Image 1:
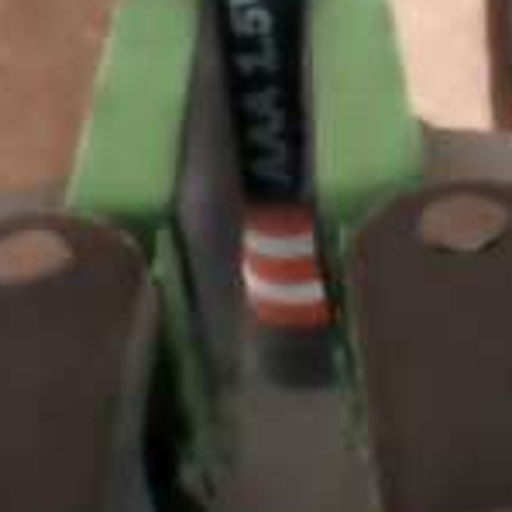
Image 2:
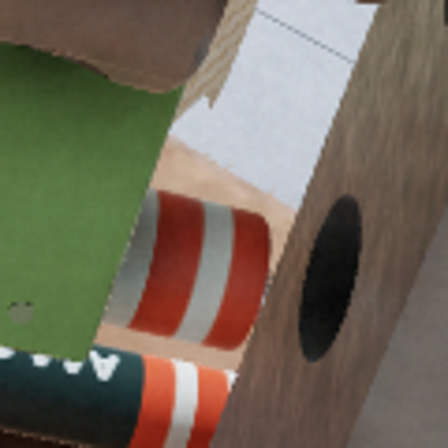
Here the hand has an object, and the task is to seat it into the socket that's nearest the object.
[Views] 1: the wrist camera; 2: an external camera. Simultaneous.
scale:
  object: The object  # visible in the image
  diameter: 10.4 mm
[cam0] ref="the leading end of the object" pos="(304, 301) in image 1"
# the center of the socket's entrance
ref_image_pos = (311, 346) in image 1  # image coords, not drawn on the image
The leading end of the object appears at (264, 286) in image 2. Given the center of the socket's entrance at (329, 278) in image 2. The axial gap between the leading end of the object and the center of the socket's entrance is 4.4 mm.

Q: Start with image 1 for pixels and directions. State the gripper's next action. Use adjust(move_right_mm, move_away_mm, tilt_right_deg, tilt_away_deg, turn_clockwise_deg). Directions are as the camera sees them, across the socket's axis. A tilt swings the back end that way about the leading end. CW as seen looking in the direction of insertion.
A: adjust(0.1, -2.0, 0, 0, 0)
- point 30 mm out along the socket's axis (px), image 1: (276, 89)
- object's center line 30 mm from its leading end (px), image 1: (268, 32)
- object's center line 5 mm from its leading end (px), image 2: (199, 272)
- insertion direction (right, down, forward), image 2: [0.89, 0.23, 0.40]
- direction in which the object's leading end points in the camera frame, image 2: [0.89, 0.22, 0.40]
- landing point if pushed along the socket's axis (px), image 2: (320, 299)
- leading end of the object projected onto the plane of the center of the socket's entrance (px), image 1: (308, 333)
